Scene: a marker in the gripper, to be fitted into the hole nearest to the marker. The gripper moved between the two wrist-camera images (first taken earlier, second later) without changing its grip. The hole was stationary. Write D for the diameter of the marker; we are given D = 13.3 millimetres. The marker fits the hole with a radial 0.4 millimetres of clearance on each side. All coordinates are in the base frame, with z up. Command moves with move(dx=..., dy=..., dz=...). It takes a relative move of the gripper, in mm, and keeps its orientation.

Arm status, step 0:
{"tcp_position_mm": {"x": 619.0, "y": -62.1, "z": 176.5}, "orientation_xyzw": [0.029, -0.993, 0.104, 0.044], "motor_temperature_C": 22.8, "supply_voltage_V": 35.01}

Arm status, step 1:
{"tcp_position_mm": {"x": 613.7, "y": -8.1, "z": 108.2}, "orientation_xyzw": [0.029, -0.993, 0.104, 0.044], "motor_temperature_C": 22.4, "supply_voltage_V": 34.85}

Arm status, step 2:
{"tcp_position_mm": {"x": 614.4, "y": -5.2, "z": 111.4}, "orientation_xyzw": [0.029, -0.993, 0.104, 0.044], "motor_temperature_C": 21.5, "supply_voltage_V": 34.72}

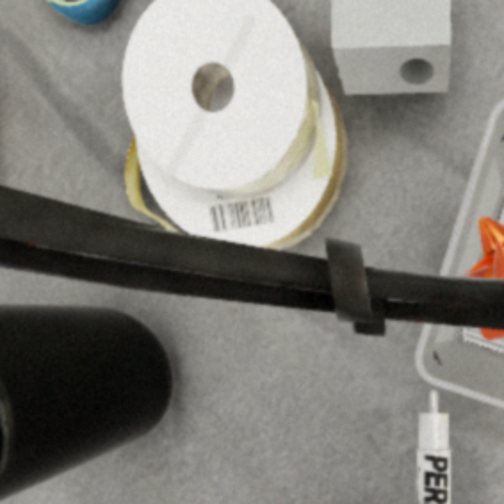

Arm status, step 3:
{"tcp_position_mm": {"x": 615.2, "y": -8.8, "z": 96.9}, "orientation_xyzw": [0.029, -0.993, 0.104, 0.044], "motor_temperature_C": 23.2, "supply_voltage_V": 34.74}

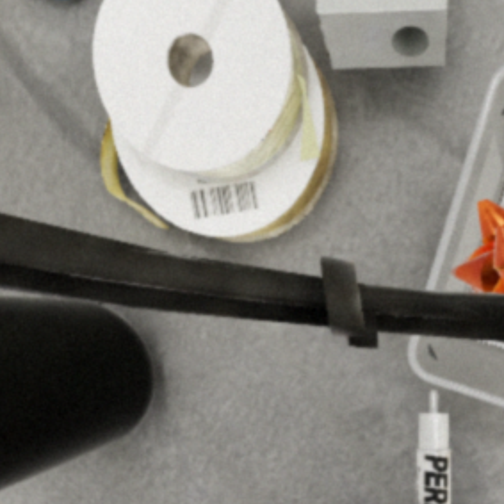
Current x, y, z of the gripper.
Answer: {"x": 615.2, "y": -8.8, "z": 96.9}
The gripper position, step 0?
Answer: {"x": 619.0, "y": -62.1, "z": 176.5}
